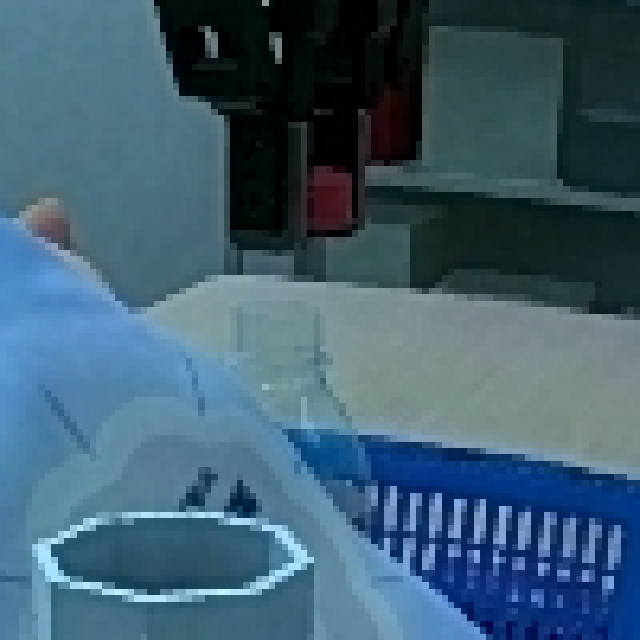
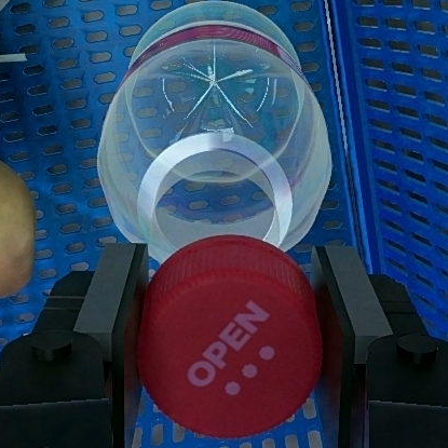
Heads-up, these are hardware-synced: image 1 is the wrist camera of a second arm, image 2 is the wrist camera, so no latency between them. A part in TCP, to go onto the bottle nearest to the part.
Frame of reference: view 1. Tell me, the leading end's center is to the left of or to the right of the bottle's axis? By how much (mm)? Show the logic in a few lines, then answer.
Leading end at (301, 223), bottle at (277, 356)
Gap along the axis ≈ 40.8 mm
Pushed straight on, it lands at (297, 357)
Its miss has a component of 20.0 px to the right
Scale that way ≈ 3.47 px/mm
Offset = 20.0 / 3.47 = 5.8 mm
=> 5.8 mm right

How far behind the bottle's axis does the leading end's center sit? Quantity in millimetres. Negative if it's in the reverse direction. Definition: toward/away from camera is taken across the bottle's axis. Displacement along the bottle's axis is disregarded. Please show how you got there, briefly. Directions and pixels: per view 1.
View 1: leading end at (301, 223), bottle at (277, 356)
View 2: leading end at (229, 317), bottle at (215, 208)
Let g be the gap along the axis, d the offset away from view 1's camera, and s the offset to the right in view 1
s ≈ 5.8 mm
In view 1 it looks 39.7 mm out along the axis: 0.97 g + 0.23 d = 39.7
In view 2 it looks 2.4 mm across the axis (right is positive): 0.89 d + 0.46 s = 2.4
Solving: g = 41.0 mm, d = -0.3 mm
=> -0.3

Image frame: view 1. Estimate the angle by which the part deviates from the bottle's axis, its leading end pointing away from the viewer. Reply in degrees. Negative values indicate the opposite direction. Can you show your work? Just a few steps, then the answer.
If it were straight, the part would be seen about 81° from end-on
It's seen about 81° from end-on
Its rear end leans 81 - 81 = 0°
=> 0
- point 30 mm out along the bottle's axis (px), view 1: (279, 258)
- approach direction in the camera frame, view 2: [-0.04, -0.24, 0.97]
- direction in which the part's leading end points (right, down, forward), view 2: [-0.03, -0.24, 0.97]
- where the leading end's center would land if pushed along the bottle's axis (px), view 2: (226, 232)

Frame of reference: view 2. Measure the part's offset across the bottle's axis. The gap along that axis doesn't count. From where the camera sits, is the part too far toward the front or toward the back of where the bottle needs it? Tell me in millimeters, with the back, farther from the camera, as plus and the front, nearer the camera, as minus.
+5.3 mm
